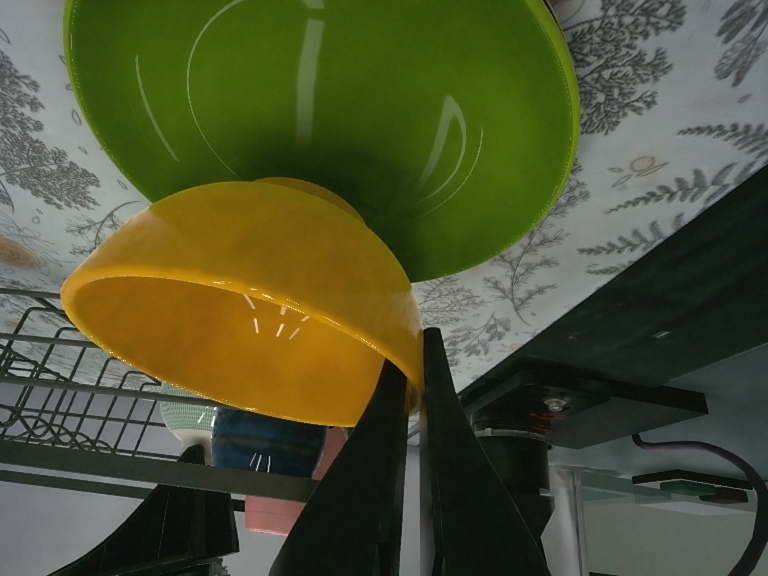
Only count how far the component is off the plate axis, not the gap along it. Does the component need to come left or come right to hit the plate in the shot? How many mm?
Right, 2 mm

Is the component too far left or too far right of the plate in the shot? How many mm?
Left, 2 mm

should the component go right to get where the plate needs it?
yes

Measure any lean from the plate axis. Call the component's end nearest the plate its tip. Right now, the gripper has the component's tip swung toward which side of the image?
Right

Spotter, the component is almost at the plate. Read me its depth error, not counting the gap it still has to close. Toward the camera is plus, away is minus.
-33 mm

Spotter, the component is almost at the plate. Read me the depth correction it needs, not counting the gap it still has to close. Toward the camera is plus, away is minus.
+33 mm

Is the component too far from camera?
Yes
